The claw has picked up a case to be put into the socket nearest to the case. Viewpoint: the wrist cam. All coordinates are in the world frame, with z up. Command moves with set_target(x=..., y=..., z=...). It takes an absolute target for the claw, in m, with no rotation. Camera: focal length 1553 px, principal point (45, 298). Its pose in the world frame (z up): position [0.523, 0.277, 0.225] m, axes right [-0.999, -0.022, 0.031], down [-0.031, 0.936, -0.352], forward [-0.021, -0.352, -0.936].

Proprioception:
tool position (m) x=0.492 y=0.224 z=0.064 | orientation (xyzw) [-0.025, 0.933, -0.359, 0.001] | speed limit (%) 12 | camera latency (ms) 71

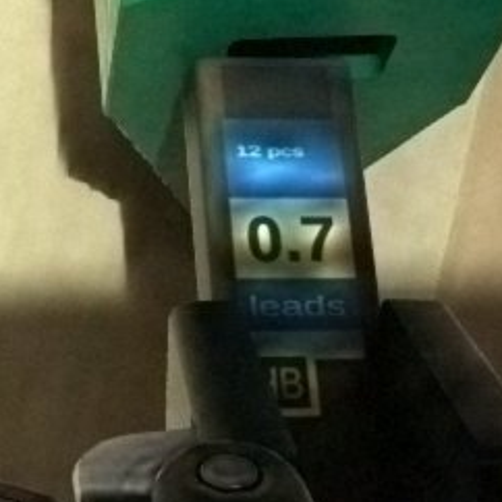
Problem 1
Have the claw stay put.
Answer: set_target(x=0.492, y=0.224, z=0.064)

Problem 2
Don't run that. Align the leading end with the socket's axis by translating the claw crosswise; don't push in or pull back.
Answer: set_target(x=0.487, y=0.224, z=0.065)
